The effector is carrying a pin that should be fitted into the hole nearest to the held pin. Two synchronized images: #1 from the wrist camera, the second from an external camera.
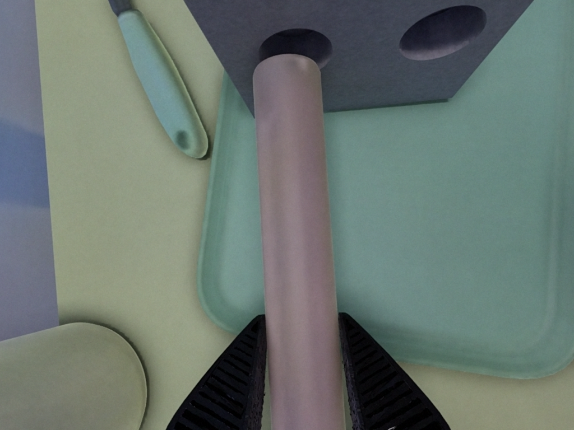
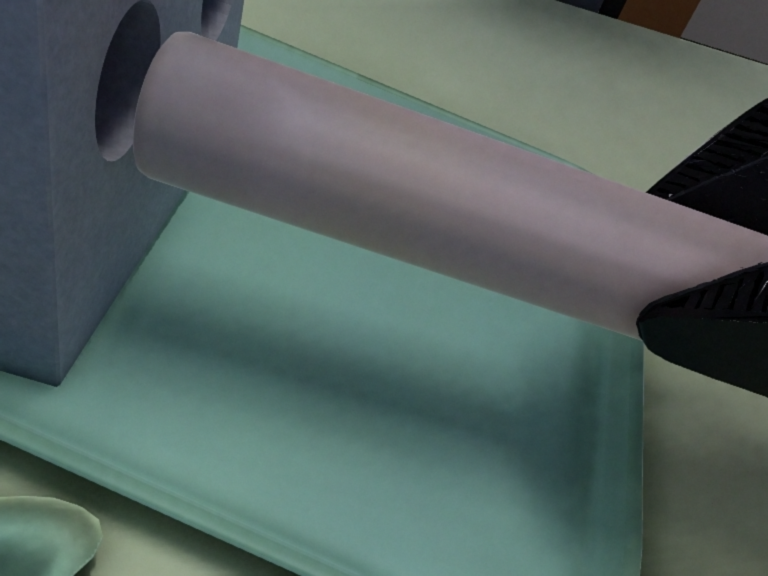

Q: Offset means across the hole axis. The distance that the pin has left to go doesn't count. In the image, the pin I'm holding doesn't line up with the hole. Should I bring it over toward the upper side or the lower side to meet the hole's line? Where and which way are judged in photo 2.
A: upper
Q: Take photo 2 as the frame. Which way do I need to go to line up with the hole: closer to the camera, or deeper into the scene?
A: Deeper into the scene.
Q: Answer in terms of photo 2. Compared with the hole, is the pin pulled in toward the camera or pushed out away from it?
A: Pulled in
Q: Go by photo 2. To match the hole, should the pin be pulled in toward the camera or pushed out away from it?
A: Pushed out
